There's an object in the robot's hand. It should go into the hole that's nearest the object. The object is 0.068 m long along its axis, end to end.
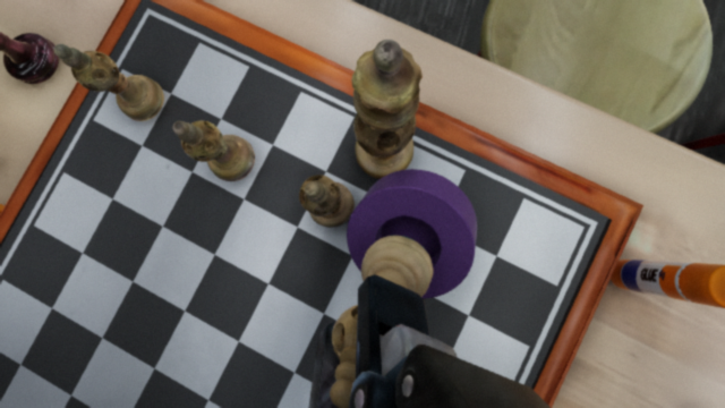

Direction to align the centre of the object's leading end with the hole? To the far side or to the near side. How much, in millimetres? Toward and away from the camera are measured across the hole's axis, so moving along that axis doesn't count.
far side, 3.2 mm
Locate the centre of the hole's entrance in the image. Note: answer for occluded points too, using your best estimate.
[407, 246]
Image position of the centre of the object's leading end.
[398, 264]
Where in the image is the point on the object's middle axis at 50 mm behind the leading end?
[360, 354]
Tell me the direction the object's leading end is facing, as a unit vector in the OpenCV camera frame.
[0.31, -0.42, 0.85]
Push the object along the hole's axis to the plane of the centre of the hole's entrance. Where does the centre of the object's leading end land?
[408, 240]
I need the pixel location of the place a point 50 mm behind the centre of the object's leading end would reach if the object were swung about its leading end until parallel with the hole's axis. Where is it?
[362, 354]
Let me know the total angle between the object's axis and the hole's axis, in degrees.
1°
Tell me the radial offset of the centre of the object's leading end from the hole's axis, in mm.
3.2 mm
